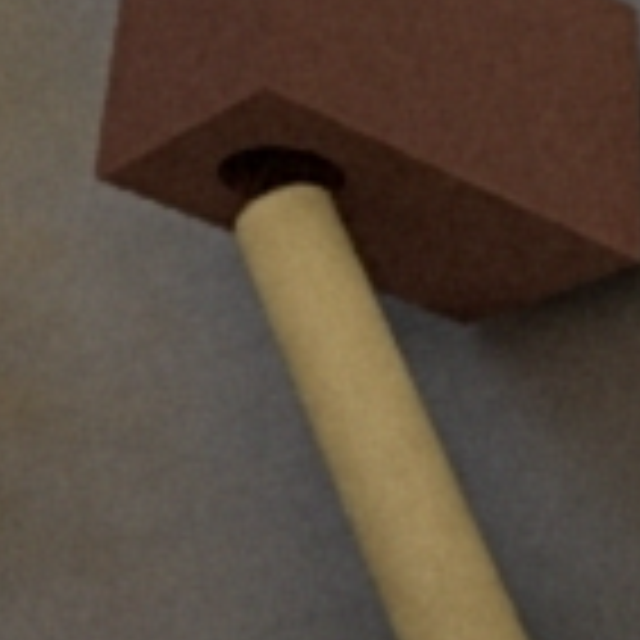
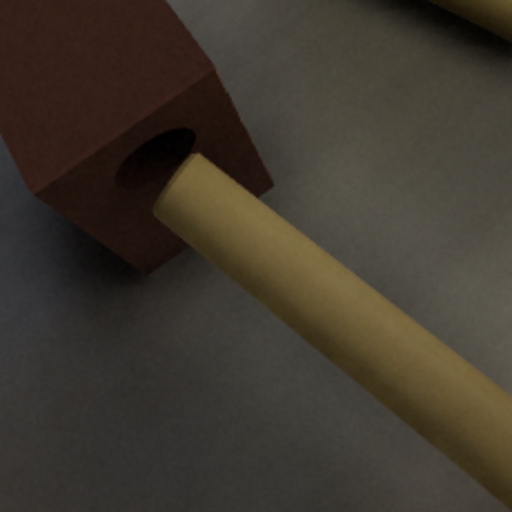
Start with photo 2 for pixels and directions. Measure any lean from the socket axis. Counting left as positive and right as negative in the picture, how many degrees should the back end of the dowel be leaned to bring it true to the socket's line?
20°
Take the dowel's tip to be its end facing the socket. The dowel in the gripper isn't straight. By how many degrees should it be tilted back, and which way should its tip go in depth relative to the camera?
16°, tip away from the camera
